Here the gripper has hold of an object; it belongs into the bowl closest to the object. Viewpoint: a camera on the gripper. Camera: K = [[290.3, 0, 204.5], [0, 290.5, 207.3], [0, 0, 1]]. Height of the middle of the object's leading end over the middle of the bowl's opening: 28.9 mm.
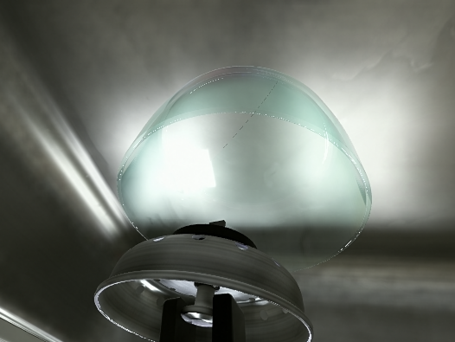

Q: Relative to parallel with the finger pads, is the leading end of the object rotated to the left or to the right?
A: Right
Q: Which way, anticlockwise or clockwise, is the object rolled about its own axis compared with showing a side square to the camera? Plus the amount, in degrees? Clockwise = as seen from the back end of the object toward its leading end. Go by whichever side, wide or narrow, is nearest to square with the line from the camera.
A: Unclear from this view: probably between 7.0° anticlockwise and 36.0° anticlockwise. I'd look again from closer, or from another side.
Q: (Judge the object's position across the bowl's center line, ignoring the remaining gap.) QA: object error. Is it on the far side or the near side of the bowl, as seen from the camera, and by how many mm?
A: Near side, 31.2 mm
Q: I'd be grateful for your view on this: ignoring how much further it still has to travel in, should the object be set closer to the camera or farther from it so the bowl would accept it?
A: farther
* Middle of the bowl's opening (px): (235, 217)
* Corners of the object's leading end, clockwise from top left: (209, 222), (224, 219), (225, 222), (210, 224)
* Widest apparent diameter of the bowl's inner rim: 247 px
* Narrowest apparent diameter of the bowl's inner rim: 159 px
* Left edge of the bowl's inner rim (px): (122, 201)
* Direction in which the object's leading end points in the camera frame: [0.16, -0.77, 0.62]
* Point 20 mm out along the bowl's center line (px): (231, 244)
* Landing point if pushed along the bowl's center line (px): (224, 180)
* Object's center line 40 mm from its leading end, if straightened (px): (204, 302)
